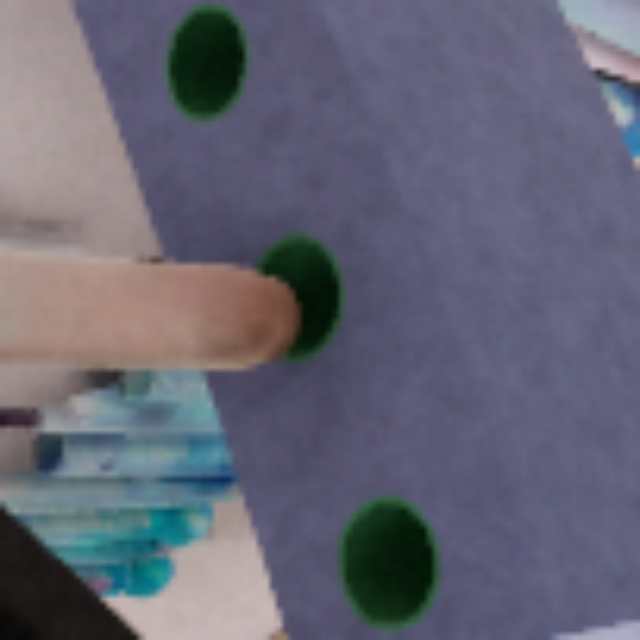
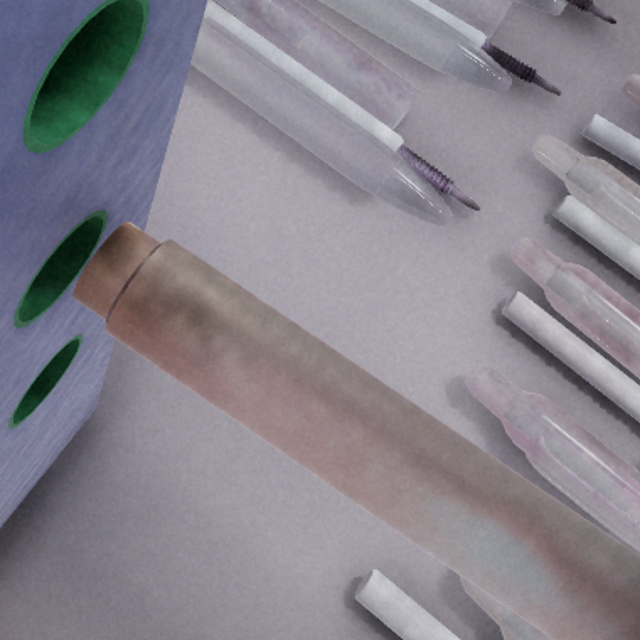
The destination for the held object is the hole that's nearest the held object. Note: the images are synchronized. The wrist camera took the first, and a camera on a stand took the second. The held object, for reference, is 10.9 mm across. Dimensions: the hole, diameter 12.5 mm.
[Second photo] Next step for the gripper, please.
Shift the held object 2.9 mm toward the bottom of the picture. Then guide it straight in.
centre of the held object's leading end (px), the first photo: (269, 319)
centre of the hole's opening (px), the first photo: (296, 298)
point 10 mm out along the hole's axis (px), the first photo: (233, 295)
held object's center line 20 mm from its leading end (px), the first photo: (131, 314)
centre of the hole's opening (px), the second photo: (62, 268)
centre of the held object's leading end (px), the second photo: (102, 259)
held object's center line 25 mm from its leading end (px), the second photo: (311, 402)
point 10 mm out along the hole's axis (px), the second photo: (144, 326)
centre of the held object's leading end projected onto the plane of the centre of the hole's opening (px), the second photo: (80, 244)
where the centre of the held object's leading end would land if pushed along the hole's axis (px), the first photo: (285, 320)
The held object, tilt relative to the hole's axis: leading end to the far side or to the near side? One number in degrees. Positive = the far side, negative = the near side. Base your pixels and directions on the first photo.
-1
